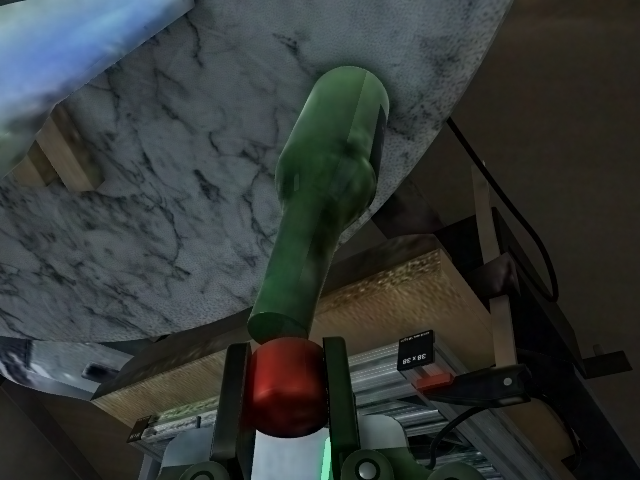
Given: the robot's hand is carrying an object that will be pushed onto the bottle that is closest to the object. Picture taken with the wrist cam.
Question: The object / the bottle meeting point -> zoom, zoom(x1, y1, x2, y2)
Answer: zoom(220, 280, 390, 450)
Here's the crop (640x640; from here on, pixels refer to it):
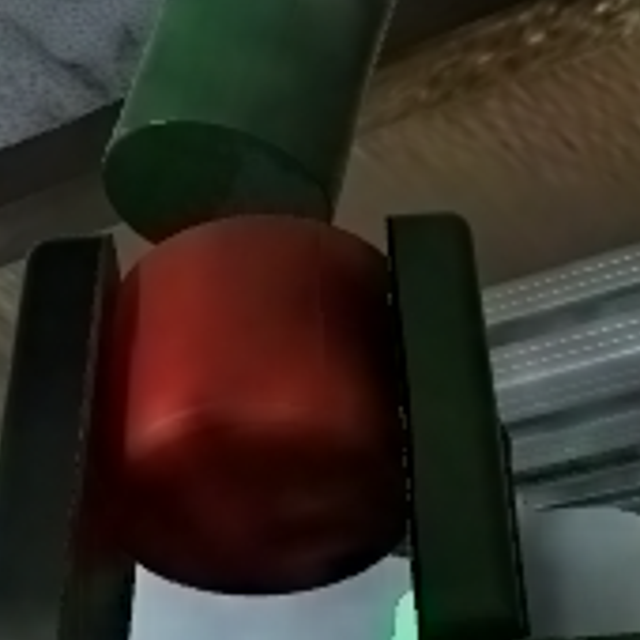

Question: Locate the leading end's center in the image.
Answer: (263, 314)

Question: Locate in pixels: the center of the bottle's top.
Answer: (215, 200)

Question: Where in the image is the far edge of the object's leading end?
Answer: (238, 405)

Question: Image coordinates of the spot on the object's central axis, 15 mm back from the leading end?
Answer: (264, 473)

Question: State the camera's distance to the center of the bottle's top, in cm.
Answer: 15.8 cm

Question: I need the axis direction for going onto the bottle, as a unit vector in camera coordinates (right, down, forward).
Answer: [0.18, -0.65, 0.74]

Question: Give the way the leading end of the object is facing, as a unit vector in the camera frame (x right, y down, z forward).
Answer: [-0.06, -0.59, 0.80]

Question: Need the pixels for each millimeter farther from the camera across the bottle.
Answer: 6.7

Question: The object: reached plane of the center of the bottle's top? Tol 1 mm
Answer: no

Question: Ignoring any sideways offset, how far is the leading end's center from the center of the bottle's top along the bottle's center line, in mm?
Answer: 11.1 mm

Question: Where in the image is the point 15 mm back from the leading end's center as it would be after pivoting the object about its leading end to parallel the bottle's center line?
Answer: (218, 479)

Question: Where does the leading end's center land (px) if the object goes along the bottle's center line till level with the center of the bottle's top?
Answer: (292, 207)

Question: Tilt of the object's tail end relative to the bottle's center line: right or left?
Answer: right

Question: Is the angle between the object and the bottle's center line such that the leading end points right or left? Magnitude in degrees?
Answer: left, 12°

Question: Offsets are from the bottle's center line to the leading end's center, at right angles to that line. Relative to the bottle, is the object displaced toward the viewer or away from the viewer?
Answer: Toward the viewer

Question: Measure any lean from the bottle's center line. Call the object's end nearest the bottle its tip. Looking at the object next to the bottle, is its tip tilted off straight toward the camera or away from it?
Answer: Its tip is tilted off away from the camera.

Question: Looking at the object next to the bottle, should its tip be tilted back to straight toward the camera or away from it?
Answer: Its tip should be tilted back toward the camera.

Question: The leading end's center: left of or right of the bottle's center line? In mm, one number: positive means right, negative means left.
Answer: 6.7

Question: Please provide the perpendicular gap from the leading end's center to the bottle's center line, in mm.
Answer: 7.0 mm
